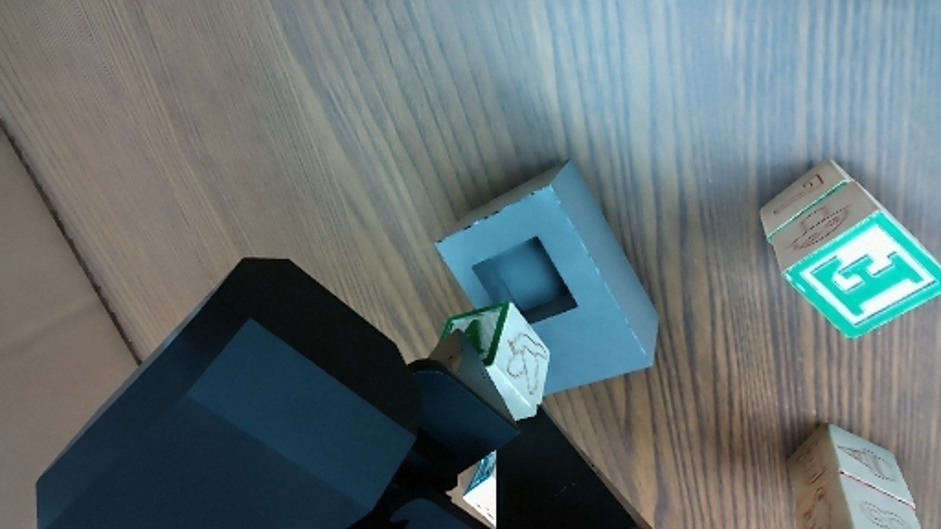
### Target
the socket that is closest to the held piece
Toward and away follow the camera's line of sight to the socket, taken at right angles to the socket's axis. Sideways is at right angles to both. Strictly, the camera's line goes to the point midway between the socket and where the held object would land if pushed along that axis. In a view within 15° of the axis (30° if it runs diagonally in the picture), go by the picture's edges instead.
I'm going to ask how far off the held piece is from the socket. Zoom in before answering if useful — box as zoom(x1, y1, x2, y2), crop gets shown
zoom(410, 210, 630, 430)
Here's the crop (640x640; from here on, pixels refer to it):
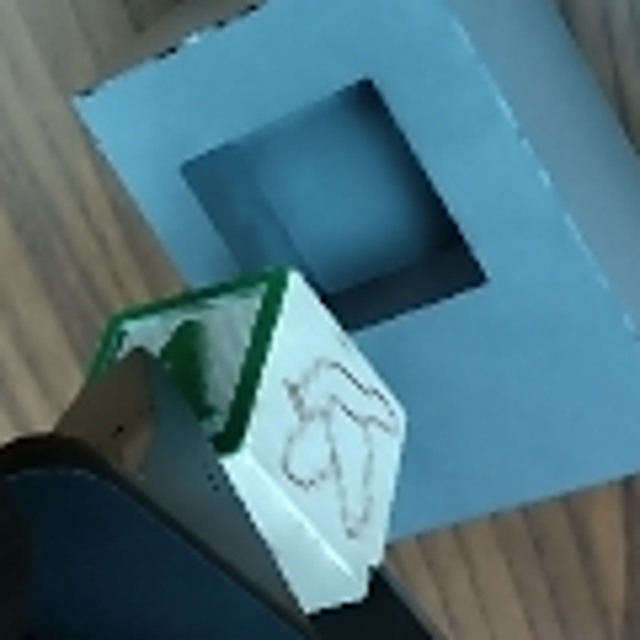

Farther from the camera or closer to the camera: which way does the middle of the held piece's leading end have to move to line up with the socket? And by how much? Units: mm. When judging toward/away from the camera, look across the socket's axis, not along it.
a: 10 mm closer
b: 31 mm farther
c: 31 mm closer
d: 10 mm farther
a

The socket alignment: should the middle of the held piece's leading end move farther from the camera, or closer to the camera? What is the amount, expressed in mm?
closer, 10 mm

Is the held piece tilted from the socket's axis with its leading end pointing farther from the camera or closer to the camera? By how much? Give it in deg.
closer, 12°

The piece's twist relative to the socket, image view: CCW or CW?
CW

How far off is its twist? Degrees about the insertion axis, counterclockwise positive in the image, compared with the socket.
-4

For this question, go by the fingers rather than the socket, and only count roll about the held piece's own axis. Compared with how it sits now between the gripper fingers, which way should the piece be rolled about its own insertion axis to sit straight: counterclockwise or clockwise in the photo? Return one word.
counterclockwise

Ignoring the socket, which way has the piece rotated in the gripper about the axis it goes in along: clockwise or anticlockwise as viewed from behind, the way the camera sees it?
clockwise

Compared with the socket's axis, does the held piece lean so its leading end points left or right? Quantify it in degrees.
left, 12°

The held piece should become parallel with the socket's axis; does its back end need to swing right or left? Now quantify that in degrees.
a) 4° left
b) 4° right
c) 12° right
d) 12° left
d

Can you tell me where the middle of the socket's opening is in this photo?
(329, 223)

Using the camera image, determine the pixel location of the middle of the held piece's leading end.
(258, 361)

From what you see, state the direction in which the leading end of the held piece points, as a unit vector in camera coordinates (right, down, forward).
[0.25, -0.66, 0.71]

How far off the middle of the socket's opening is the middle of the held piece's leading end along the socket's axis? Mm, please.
22 mm

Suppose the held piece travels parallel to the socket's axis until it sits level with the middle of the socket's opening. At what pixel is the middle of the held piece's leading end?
(307, 280)

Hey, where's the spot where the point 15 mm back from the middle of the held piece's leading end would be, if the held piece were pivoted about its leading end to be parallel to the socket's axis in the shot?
(220, 424)

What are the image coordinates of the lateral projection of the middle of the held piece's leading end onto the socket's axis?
(281, 301)
